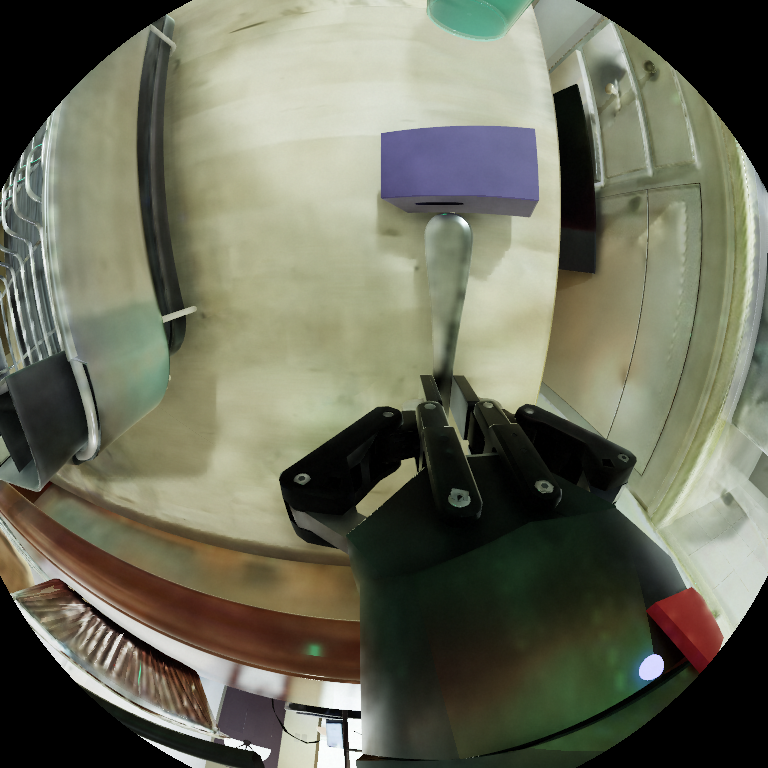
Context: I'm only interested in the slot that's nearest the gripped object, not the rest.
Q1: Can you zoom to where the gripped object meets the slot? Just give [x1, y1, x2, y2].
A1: [300, 170, 520, 390]
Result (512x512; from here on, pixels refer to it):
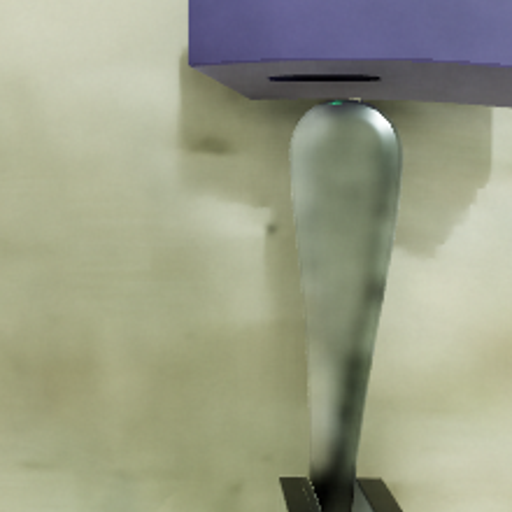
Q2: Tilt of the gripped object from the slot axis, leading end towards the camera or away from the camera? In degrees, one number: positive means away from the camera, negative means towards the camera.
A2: -2
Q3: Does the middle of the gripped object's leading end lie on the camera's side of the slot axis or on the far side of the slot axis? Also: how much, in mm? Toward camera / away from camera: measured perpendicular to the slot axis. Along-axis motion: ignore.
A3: Can't tell exactly from this view: probably between 11.0 mm to the camera's side and 0.0 mm. A closer look or another angle would help.
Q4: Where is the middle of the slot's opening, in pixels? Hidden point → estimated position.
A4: (323, 78)
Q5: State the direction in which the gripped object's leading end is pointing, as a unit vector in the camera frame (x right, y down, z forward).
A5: [-0.01, -0.91, -0.41]
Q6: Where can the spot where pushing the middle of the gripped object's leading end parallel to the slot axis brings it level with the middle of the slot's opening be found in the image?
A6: (346, 74)
